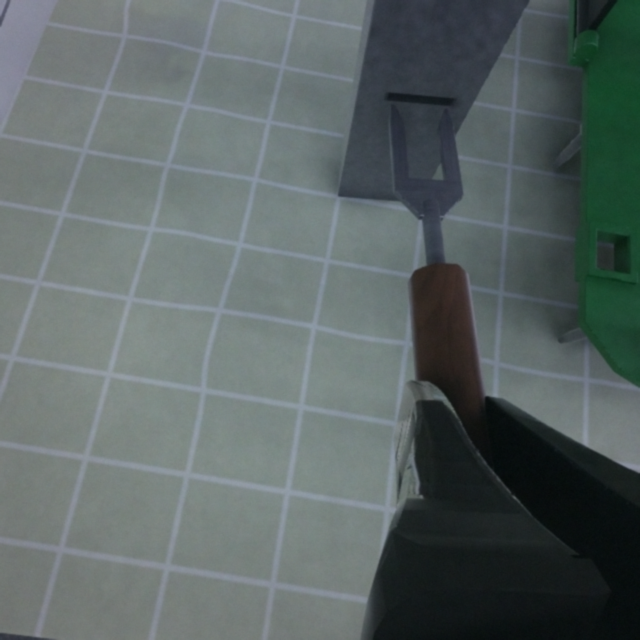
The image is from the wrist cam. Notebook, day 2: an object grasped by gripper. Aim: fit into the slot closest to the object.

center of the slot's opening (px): [420, 99]
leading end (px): [419, 109]
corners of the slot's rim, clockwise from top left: [388, 92], [454, 98], [450, 106], [386, 100]
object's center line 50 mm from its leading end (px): [430, 216]
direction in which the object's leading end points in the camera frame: [0.01, -0.91, 0.42]
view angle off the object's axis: 41 degrees
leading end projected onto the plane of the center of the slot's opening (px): [419, 96]
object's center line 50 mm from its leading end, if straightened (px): [419, 229]
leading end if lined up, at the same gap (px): [420, 112]
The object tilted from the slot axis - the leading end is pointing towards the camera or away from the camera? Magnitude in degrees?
away, 9 degrees
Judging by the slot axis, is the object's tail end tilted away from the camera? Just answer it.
no
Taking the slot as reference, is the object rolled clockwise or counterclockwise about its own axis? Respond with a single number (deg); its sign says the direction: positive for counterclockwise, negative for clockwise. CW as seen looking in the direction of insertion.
-1
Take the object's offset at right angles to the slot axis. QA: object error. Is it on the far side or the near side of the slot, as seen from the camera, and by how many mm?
Near side, 1.8 mm
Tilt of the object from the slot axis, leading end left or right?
left
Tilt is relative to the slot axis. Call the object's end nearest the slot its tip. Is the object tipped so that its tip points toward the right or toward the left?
Its tip points toward the left.
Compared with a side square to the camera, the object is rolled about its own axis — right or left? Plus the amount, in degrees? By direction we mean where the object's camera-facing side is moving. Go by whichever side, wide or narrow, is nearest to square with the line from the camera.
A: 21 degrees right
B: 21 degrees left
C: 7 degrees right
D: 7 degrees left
A
